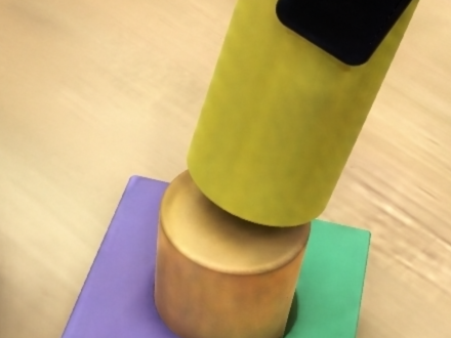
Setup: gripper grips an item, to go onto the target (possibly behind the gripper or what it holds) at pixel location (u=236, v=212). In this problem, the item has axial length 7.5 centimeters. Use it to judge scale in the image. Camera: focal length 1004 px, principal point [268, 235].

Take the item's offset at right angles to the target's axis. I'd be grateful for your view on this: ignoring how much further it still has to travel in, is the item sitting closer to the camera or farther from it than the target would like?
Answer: farther

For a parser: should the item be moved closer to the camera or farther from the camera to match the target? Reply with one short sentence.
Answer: It should be moved closer to the camera.

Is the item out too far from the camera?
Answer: Yes

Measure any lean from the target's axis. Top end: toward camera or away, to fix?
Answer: toward

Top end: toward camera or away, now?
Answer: away

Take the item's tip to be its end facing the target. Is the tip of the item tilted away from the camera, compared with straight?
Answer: No

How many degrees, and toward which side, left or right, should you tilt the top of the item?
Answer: 10 degrees, left

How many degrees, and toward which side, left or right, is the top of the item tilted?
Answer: 10 degrees, right

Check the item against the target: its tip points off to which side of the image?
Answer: Left

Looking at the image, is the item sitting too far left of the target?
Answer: No

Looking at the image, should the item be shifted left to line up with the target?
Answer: Yes
